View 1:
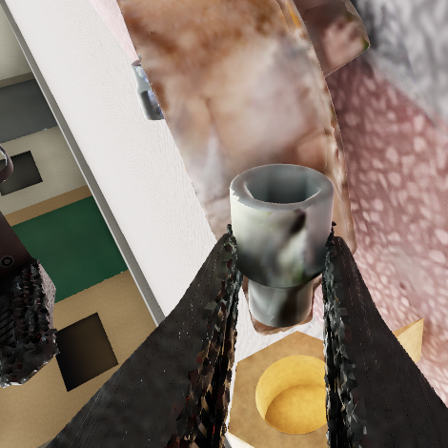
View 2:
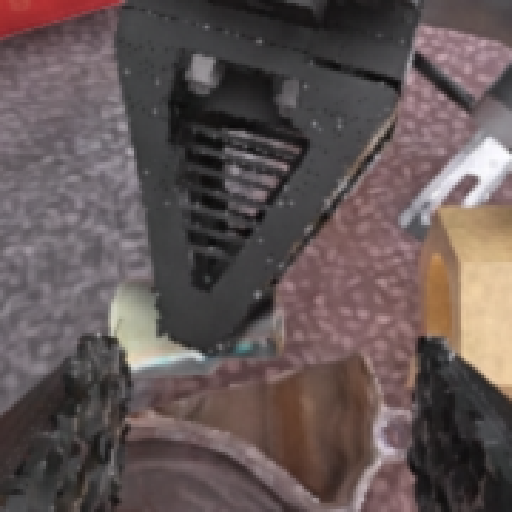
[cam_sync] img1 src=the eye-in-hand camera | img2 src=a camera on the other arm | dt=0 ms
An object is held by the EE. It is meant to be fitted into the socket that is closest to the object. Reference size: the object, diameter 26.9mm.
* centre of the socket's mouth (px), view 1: (297, 391)
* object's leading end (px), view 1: (280, 305)
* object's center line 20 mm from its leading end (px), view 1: (280, 254)
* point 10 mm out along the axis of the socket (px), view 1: (294, 374)
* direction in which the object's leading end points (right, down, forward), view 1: [0.00, 0.85, 0.53]
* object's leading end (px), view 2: (279, 321)
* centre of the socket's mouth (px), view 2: (437, 312)
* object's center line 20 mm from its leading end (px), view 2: (206, 324)
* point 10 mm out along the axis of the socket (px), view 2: (400, 312)
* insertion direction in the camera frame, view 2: [1.00, 0.00, -0.01]
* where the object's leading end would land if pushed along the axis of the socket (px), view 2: (438, 321)
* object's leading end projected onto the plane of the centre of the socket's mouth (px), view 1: (296, 385)

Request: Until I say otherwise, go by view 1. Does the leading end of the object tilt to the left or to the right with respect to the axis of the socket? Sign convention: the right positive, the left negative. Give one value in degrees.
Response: -9

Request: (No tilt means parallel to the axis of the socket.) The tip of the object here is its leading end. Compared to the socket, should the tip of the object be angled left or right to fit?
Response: Right.

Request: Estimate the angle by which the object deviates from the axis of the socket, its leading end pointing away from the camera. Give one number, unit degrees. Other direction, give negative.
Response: -1

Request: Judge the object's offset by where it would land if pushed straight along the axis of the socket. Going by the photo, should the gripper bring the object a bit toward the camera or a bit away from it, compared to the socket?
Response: A bit toward the camera, 2.3 mm.

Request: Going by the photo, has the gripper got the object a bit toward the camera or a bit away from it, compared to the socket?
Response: A bit away from the camera, 2.3 mm.
